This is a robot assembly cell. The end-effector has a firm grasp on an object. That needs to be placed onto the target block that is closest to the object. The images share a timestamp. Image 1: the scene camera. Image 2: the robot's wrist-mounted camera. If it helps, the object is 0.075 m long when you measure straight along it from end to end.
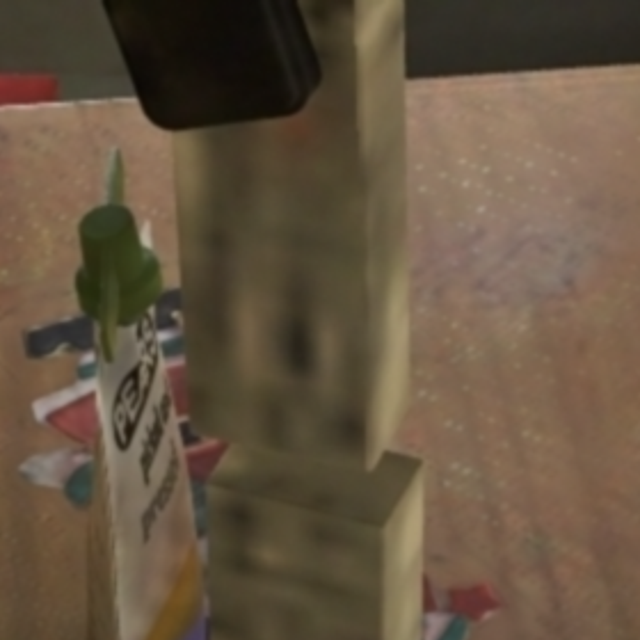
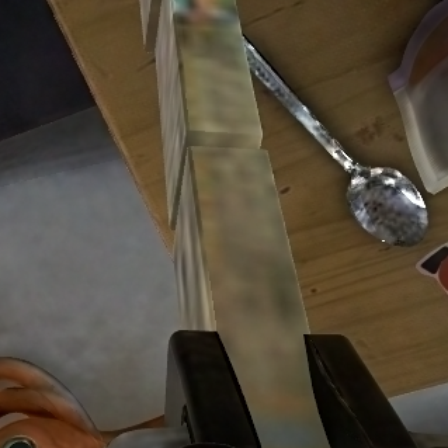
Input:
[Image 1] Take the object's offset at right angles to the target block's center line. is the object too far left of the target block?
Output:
yes
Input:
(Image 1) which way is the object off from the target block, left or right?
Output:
left
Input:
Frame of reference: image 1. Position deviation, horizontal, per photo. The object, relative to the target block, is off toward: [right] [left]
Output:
Left
